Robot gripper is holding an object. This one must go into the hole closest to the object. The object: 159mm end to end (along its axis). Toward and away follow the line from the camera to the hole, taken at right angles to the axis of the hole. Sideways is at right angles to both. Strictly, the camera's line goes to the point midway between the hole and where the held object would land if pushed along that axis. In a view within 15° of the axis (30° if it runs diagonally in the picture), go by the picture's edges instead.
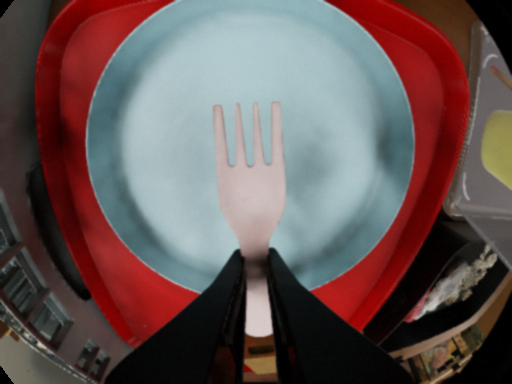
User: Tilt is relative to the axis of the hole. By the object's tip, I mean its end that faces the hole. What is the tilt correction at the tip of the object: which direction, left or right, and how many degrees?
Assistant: Right, 11°

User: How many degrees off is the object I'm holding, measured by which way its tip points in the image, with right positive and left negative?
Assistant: -11°

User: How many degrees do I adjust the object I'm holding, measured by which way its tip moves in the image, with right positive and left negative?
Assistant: 11°

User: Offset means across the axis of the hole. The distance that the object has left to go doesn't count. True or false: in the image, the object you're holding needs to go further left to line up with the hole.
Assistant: True

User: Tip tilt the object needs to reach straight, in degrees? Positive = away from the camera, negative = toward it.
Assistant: -11°

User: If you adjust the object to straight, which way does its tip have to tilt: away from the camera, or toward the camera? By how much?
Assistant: Toward the camera, 11 degrees

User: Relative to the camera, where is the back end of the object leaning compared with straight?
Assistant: Toward the camera
